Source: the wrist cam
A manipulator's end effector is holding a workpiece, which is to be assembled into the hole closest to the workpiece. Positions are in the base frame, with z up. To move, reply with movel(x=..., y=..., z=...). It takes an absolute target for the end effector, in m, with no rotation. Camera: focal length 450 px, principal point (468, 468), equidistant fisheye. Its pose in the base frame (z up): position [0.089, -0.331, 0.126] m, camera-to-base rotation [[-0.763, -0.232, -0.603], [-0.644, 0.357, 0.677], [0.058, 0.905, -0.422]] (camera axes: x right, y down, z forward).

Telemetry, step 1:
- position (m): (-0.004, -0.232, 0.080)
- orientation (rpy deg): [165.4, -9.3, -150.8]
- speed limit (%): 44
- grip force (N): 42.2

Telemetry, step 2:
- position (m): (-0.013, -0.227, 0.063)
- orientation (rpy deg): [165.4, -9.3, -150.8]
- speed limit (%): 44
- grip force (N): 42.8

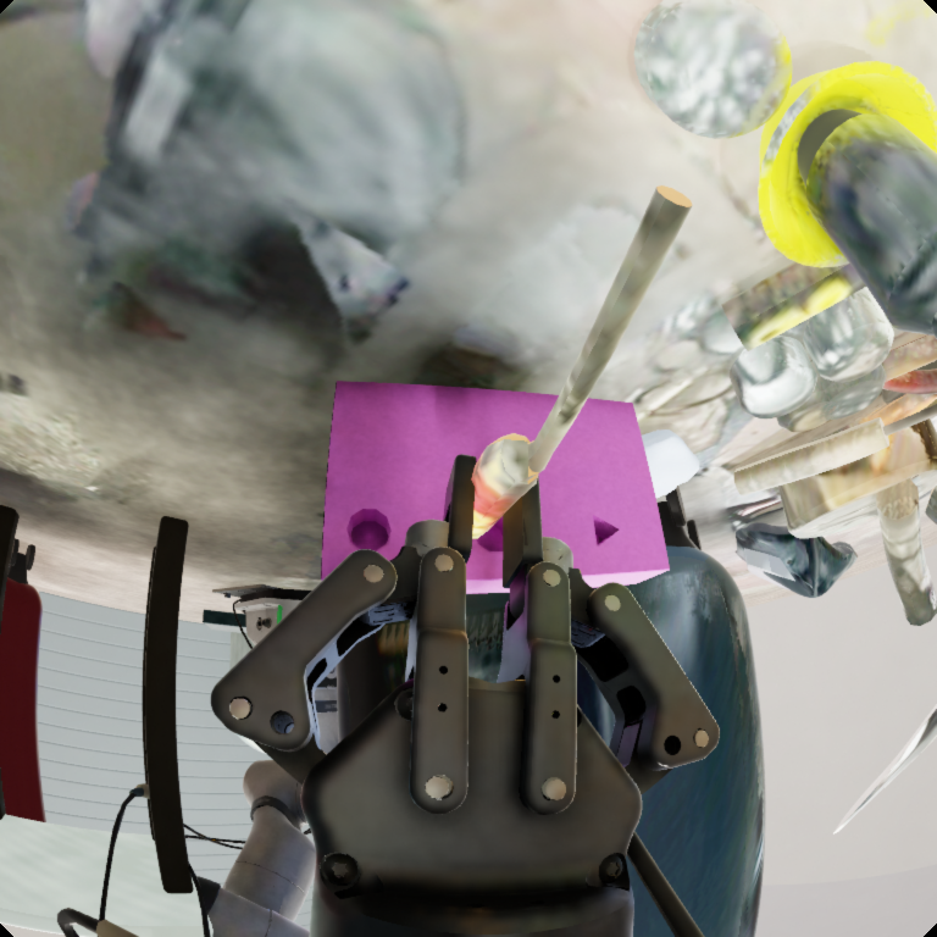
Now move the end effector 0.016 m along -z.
movel(x=-0.013, y=-0.227, z=0.047)
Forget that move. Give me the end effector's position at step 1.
(-0.004, -0.232, 0.080)
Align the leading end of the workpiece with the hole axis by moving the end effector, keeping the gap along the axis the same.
movel(x=-0.025, y=-0.234, z=0.064)
